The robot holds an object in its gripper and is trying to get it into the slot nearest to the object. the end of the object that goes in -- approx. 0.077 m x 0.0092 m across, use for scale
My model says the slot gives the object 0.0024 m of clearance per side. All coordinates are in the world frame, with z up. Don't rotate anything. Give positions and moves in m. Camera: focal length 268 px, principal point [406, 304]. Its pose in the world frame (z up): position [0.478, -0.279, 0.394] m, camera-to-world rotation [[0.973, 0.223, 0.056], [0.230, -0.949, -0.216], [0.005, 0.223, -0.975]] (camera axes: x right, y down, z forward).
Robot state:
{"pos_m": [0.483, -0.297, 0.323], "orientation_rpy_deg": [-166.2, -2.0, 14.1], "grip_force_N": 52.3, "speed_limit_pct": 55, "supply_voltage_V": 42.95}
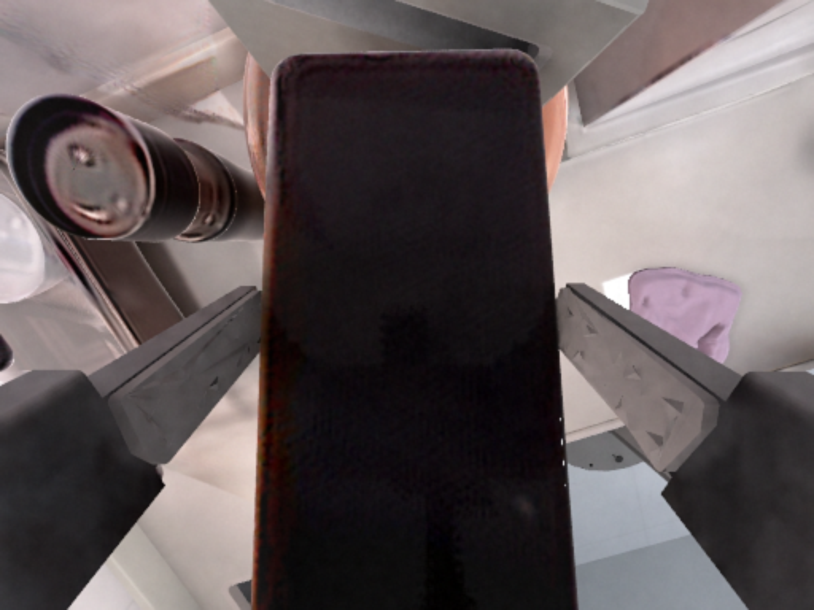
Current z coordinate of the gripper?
0.323

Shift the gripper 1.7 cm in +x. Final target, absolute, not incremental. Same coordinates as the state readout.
[0.500, -0.297, 0.323]

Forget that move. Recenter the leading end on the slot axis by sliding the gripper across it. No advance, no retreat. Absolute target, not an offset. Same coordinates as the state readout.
[0.480, -0.297, 0.323]
